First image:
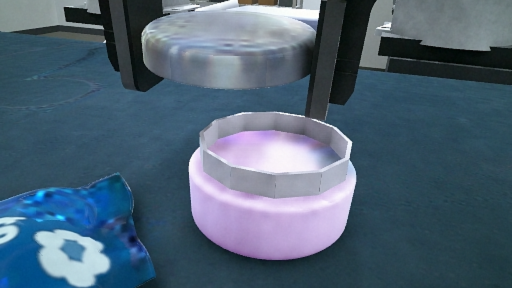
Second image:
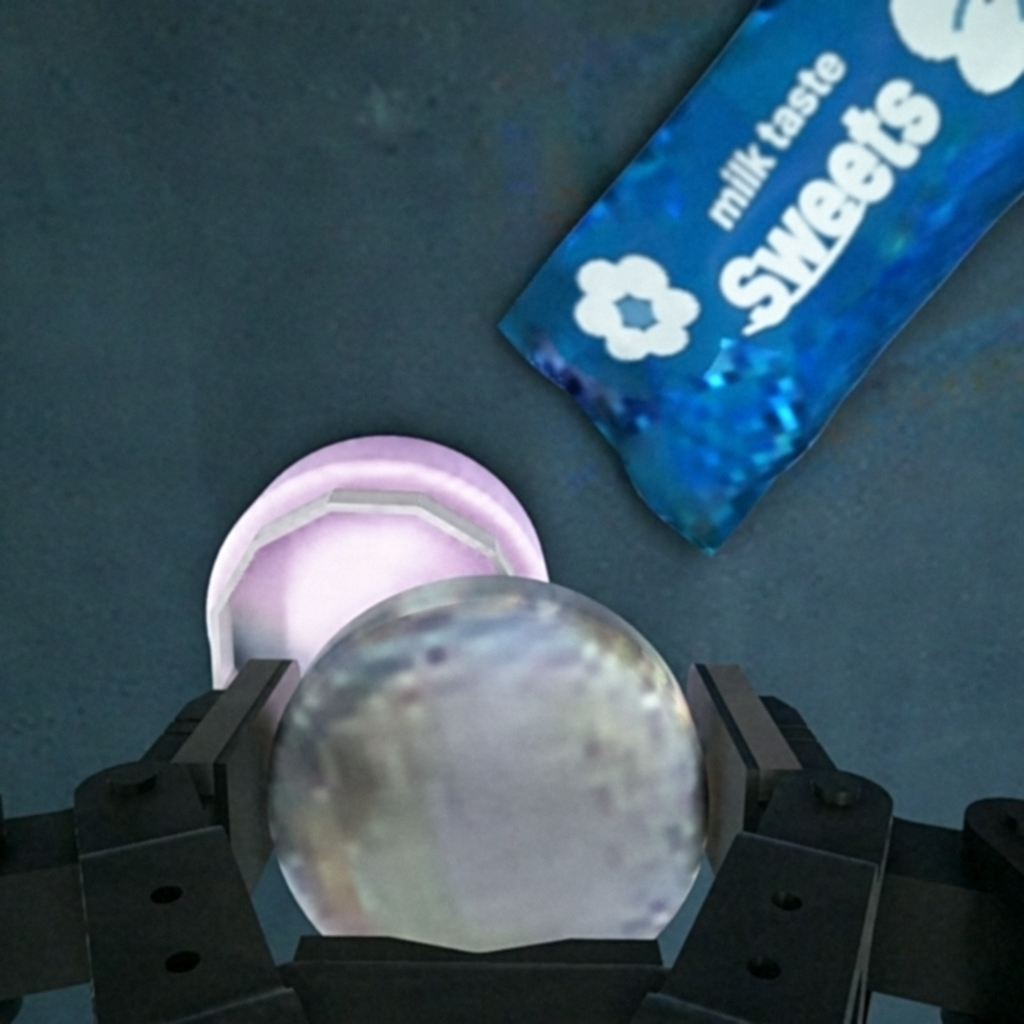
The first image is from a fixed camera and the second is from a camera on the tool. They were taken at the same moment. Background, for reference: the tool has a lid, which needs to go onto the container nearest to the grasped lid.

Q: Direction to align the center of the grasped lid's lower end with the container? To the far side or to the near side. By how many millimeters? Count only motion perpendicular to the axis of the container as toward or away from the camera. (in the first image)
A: near side, 10.9 mm

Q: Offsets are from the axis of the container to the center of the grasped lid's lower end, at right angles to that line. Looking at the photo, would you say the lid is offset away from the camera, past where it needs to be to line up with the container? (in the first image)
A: Yes

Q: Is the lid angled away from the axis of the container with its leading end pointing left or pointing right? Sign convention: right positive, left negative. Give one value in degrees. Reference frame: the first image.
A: 0

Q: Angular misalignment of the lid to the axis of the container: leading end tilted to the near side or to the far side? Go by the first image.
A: far side

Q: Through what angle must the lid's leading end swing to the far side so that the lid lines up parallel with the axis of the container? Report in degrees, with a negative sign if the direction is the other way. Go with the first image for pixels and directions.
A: -6

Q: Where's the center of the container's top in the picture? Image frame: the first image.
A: [275, 137]

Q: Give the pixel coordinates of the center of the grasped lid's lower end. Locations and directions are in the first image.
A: [231, 57]

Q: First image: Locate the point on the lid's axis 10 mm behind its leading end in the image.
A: [231, 28]

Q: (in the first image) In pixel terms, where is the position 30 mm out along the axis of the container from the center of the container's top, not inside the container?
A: [282, 51]

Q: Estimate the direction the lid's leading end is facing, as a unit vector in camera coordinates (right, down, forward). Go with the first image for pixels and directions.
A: [-0.04, 0.86, 0.51]

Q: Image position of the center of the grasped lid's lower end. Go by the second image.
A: [489, 776]

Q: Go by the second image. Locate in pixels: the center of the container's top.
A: [373, 657]

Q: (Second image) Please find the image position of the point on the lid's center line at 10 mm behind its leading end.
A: [488, 813]

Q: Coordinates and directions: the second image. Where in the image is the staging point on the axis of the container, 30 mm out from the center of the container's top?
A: [348, 758]

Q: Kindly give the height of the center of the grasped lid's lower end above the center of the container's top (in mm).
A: 25.1 mm

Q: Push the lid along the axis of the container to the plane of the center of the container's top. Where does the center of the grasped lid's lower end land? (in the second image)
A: [489, 691]

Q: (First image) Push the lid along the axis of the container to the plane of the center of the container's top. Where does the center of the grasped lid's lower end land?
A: [230, 123]

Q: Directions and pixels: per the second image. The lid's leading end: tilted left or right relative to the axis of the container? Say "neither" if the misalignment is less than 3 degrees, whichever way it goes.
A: neither

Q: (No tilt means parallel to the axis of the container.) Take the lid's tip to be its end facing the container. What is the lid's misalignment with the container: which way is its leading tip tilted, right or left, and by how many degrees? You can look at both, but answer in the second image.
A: Right, 2 degrees
